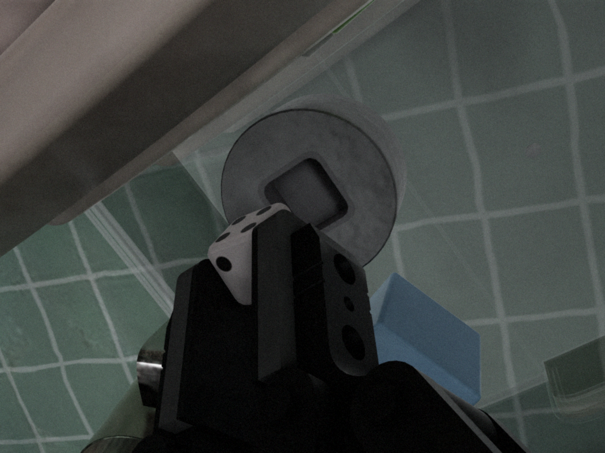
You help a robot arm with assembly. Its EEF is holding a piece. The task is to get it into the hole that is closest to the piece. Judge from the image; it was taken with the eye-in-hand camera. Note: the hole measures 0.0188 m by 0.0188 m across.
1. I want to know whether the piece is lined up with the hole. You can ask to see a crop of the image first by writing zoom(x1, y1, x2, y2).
zoom(190, 110, 370, 290)
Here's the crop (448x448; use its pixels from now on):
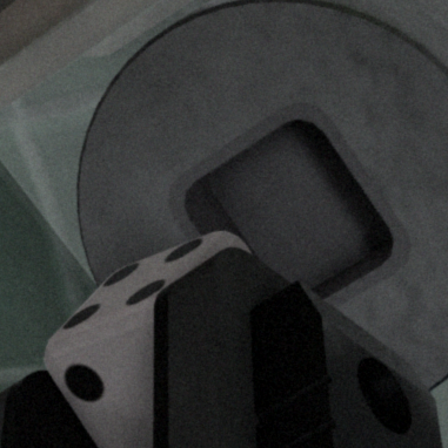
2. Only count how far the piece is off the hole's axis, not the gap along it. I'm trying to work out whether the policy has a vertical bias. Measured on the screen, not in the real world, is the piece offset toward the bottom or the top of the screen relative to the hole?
Top
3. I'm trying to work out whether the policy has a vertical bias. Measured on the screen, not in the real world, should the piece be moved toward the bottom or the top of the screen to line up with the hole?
Bottom
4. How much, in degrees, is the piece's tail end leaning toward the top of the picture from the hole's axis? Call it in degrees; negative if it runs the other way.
-10
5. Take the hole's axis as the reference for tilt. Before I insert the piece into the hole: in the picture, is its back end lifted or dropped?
Dropped
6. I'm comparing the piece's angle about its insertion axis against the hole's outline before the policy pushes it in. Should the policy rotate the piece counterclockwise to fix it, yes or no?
Yes.
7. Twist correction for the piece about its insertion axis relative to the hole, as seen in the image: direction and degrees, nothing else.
counterclockwise 7°
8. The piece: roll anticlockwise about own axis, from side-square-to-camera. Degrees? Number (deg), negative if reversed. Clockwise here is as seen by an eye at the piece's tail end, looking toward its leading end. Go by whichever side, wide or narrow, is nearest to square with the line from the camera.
-25
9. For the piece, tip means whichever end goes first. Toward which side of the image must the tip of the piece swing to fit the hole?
Left
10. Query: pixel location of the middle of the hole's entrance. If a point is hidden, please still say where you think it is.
(287, 223)
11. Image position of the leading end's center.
(216, 312)
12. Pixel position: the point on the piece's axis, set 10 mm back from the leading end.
(169, 370)
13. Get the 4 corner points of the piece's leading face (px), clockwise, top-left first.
(111, 267), (239, 216), (325, 359), (195, 400)
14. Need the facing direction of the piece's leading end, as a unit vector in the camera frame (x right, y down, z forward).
[0.38, -0.49, 0.79]
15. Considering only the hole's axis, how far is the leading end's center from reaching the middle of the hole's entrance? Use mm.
31 mm
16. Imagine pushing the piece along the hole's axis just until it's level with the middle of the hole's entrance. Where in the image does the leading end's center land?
(297, 210)
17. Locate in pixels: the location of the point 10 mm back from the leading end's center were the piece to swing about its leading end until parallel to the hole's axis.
(183, 354)
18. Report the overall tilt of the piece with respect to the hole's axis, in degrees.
13
